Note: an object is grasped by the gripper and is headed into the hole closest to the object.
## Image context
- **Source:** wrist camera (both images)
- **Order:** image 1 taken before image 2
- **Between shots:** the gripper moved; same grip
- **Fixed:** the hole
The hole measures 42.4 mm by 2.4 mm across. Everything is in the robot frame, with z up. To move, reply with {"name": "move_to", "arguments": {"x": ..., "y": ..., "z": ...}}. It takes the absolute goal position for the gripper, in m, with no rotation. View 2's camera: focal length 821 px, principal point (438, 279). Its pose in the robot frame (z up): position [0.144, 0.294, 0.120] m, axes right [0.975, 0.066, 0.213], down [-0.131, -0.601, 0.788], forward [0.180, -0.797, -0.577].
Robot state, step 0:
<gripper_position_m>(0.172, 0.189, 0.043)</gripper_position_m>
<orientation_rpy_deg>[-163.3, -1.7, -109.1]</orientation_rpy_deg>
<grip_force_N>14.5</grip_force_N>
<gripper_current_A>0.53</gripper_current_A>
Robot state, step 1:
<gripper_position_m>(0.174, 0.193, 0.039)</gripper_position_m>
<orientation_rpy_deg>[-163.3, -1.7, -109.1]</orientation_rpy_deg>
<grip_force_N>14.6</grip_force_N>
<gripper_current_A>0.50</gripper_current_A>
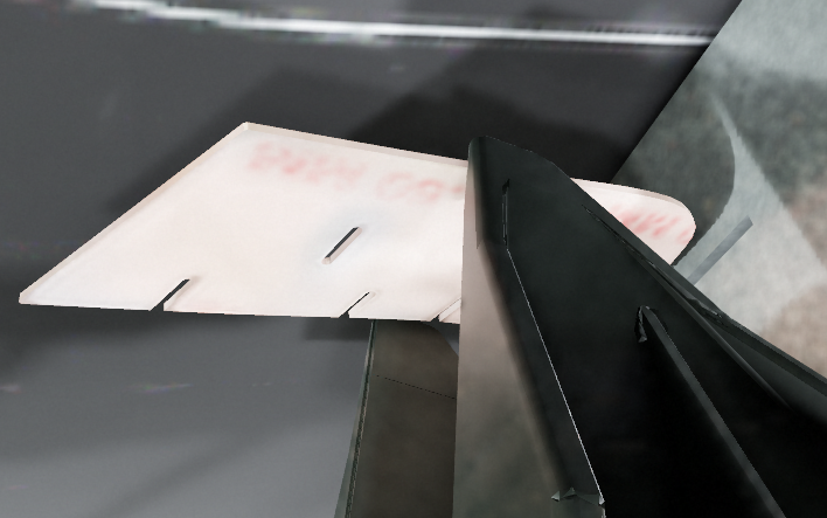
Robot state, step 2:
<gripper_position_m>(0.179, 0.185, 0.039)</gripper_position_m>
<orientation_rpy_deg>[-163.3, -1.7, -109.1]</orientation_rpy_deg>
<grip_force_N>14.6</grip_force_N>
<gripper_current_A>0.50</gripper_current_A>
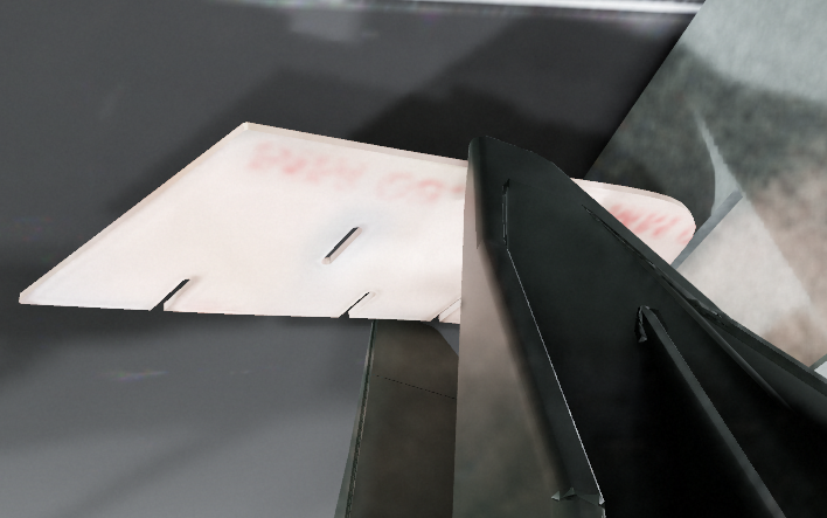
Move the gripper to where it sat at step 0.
{"name": "move_to", "arguments": {"x": 0.172, "y": 0.189, "z": 0.043}}
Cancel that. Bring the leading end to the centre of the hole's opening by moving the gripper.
{"name": "move_to", "arguments": {"x": 0.182, "y": 0.185, "z": 0.038}}
